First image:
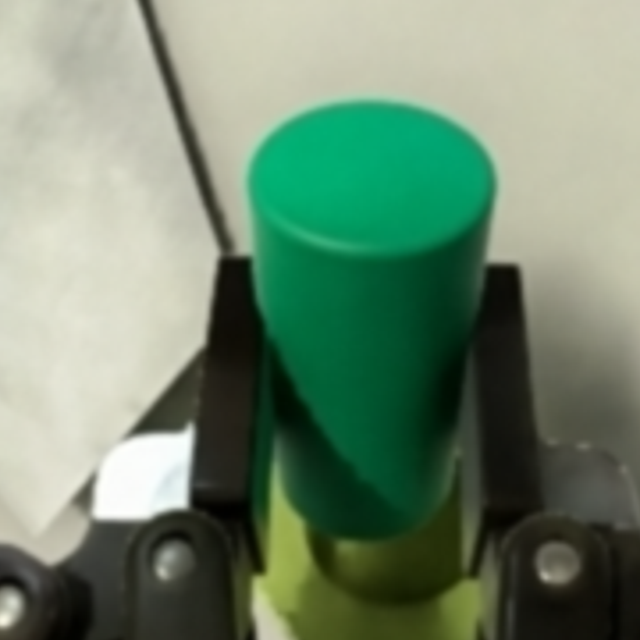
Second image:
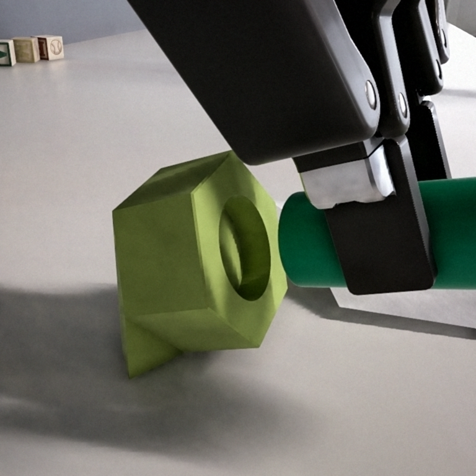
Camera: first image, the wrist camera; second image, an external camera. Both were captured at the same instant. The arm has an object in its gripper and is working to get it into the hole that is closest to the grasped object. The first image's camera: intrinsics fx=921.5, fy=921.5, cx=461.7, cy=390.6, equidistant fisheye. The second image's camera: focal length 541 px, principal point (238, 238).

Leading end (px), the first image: (364, 468)
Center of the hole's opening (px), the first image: (396, 518)
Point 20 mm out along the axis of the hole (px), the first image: (388, 462)
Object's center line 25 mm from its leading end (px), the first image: (366, 370)
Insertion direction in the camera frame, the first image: [0.00, 0.56, 0.83]
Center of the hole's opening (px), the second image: (246, 247)
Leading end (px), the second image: (298, 239)
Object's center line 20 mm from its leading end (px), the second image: (362, 236)
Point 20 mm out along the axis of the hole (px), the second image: (306, 237)
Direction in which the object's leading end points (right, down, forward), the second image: [-0.85, 0.03, 0.53]
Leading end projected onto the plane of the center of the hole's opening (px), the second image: (253, 246)
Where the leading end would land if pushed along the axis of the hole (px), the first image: (372, 510)

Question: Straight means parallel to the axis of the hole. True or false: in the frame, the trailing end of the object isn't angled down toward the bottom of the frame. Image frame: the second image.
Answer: False

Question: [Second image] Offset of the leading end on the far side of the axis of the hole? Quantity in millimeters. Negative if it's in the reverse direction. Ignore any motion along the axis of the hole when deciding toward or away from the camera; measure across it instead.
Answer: +4.6

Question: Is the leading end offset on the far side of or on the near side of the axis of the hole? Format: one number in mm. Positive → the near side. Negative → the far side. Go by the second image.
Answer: -4.6

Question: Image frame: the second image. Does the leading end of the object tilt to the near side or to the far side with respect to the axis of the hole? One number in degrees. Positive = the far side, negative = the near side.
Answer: +3.7

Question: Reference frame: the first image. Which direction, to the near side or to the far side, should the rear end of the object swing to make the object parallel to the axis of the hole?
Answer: Near side

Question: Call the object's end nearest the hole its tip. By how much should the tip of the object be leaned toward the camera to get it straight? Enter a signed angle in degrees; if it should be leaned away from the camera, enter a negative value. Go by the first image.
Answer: -3.6°
